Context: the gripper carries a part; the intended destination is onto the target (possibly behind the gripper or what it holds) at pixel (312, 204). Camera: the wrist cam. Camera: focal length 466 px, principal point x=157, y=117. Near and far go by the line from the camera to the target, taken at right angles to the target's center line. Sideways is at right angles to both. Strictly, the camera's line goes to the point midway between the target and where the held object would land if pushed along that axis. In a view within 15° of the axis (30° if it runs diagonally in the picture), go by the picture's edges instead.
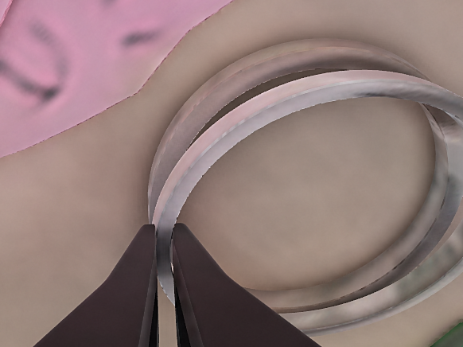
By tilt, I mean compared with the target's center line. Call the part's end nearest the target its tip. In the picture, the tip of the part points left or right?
right
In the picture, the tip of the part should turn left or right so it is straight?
left
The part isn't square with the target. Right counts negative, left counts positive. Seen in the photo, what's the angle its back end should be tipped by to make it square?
-7°
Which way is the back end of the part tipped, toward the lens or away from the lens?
Away from the lens
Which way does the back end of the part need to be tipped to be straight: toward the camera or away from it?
The back end needs to be tipped toward the camera.
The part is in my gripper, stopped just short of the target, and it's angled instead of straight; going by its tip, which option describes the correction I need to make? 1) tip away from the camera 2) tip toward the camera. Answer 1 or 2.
1
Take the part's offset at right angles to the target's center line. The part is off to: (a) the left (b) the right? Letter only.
a
